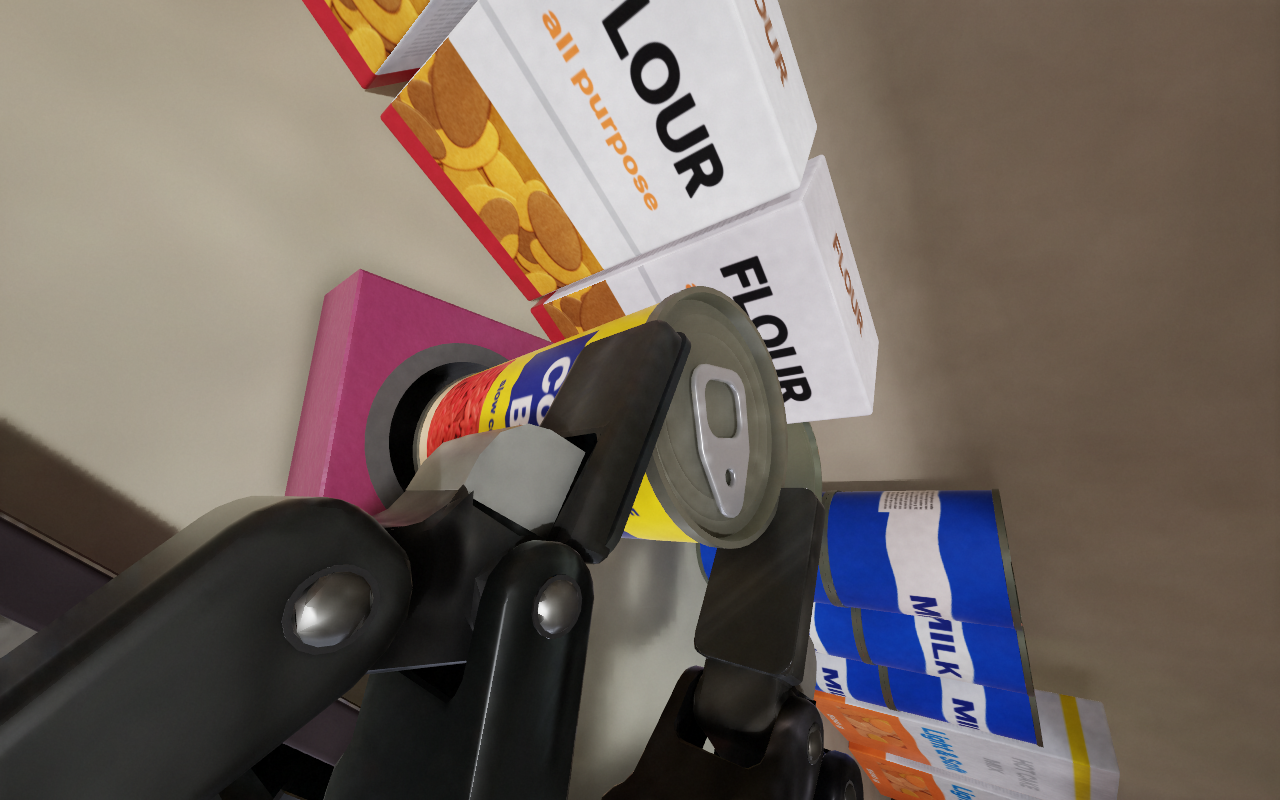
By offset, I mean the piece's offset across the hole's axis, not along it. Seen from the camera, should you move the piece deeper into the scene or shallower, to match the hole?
Shallower
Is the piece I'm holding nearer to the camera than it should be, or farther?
It's farther than it should be.
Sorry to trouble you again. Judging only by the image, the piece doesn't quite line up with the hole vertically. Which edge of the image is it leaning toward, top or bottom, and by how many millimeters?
Bottom, 3.7 mm
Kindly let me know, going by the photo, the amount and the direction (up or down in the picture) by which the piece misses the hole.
Down, 3.7 mm
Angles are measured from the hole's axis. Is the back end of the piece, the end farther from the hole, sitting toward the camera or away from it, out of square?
Toward the camera
